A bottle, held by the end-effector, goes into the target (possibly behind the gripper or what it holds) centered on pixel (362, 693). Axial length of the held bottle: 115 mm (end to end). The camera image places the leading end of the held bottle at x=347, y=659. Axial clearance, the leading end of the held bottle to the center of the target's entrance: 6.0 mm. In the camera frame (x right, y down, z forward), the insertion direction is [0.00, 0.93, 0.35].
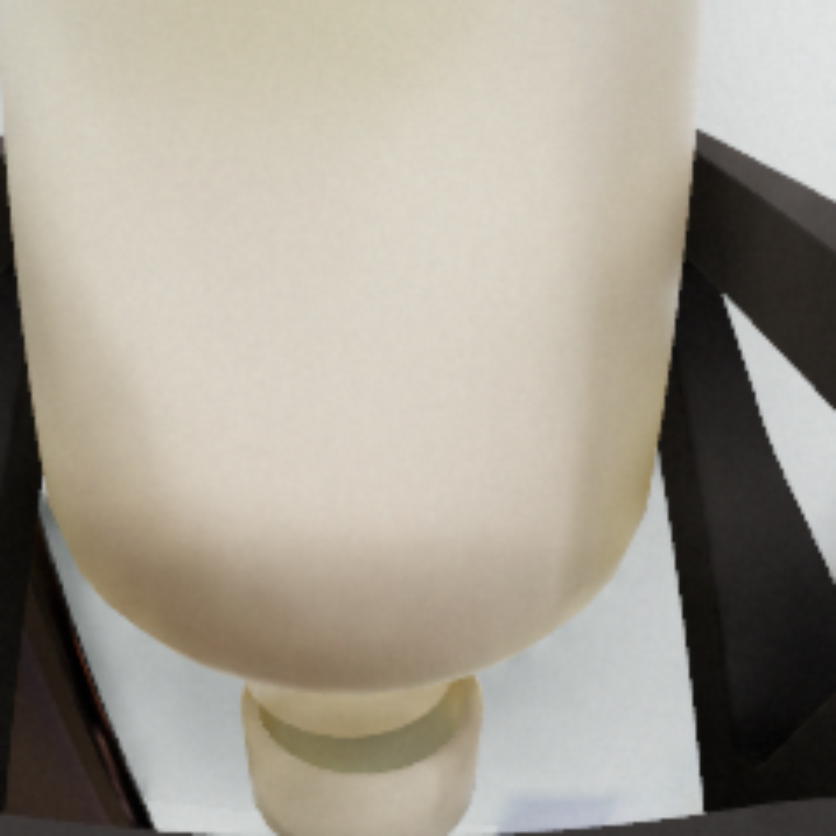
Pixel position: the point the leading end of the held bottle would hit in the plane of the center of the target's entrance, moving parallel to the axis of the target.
x=348, y=692
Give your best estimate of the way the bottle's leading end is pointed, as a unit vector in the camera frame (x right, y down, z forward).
[-0.01, 0.94, 0.34]
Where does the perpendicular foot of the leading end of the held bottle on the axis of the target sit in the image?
x=362, y=660
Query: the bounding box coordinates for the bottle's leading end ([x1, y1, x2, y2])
[241, 592, 452, 737]
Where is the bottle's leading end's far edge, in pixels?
x=347, y=592
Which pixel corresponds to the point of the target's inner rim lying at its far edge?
x=361, y=622
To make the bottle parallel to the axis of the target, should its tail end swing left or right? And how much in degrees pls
Left, 0.7 degrees
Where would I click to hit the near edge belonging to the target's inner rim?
x=364, y=775
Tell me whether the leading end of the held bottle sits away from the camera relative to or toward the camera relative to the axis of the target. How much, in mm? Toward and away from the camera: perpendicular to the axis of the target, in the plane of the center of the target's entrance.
Away, 0.2 mm
